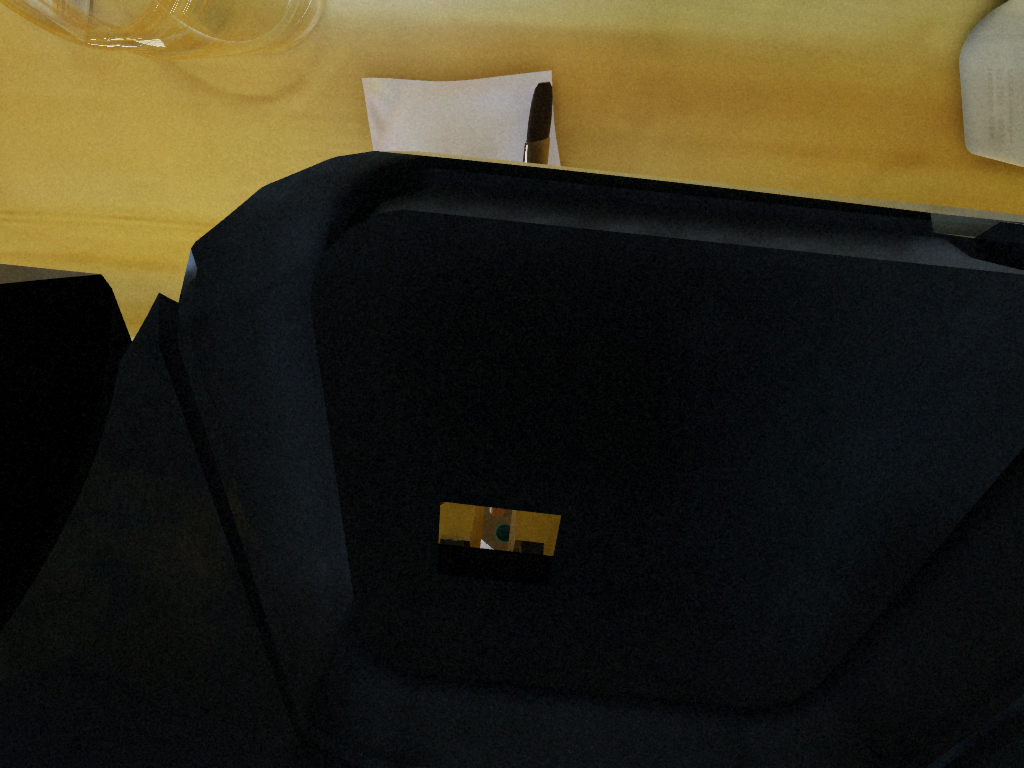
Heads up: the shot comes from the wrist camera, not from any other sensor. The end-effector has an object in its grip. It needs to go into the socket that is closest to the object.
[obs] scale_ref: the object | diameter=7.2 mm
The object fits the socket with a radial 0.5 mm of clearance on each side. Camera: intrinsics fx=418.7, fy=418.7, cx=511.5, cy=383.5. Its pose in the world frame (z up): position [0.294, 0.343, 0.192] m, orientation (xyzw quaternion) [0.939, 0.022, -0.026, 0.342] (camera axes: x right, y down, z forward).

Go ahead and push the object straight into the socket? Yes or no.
No. Swing the object's tail end 6° away from the camera, pivoting on its leading end. Move the object 4.8 mm right and 1.8 mm towards the camera. Then slide it straight in.

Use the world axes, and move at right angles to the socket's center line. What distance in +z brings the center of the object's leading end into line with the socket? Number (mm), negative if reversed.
1.9

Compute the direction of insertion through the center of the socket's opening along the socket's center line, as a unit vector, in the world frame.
[-0.06, -1.00, 0.00]

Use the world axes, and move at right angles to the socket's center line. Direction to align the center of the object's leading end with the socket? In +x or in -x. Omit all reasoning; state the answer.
+x

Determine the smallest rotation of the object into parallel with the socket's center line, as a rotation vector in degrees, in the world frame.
[-6, 0, 0]

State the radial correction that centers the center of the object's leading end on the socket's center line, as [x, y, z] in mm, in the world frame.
[4.8, -0.3, 1.9]

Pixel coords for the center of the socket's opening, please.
[505, 532]

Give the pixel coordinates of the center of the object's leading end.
[496, 510]

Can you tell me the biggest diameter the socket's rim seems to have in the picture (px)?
19 px

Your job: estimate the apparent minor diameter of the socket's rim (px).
17 px

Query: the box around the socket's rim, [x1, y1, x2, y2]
[495, 524, 514, 541]

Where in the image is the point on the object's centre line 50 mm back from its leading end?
[504, 443]

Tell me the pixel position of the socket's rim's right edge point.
[514, 534]

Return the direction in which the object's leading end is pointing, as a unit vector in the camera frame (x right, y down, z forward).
[-0.08, 0.68, 0.73]

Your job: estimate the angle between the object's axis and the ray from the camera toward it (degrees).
26°

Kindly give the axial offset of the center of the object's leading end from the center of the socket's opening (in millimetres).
13.9 mm

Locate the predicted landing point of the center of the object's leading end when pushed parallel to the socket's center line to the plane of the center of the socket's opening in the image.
[495, 527]
